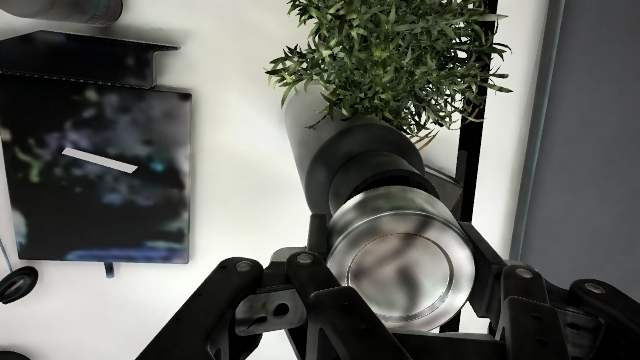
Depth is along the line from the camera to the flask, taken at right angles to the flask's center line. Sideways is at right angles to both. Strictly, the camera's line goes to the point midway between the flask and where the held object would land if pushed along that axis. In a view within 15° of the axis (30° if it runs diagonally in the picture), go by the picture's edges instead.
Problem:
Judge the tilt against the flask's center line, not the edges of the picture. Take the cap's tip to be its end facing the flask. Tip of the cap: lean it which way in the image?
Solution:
Left
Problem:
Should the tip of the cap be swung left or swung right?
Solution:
It should be swung left.
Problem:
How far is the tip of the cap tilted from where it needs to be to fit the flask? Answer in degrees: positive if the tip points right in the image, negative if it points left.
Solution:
+9°
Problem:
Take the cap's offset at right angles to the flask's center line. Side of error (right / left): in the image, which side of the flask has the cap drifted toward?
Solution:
Left
